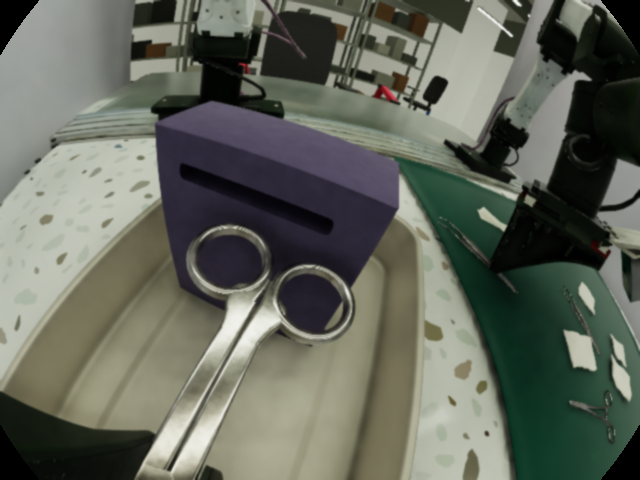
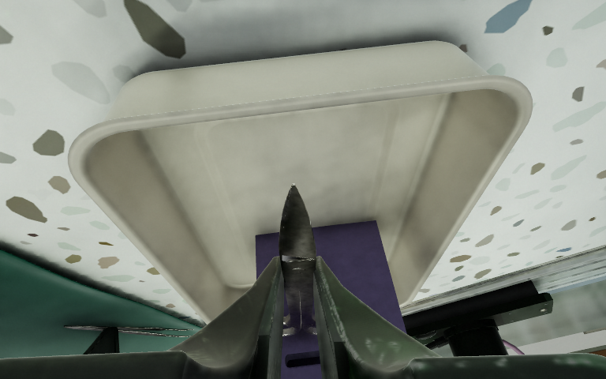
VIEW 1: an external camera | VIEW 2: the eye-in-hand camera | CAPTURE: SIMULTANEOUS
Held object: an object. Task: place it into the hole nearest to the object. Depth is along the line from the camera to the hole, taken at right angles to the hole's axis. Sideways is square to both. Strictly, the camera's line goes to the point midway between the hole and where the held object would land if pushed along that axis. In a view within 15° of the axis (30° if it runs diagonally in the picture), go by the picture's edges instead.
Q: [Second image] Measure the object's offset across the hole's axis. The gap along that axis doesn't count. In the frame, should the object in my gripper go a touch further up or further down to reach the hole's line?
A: down

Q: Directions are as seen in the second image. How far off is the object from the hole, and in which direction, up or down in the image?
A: 10.8 mm up

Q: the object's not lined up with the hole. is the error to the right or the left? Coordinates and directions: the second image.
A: to the left

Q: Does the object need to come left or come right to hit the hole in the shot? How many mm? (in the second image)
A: Right, 19.3 mm

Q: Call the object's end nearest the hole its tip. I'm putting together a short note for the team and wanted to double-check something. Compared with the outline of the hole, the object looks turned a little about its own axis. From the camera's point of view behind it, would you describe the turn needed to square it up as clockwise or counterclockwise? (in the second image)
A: Counterclockwise

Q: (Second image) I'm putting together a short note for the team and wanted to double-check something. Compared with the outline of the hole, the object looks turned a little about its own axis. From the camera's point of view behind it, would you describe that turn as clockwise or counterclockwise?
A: Clockwise

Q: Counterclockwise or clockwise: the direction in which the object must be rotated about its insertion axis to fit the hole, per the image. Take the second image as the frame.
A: counterclockwise
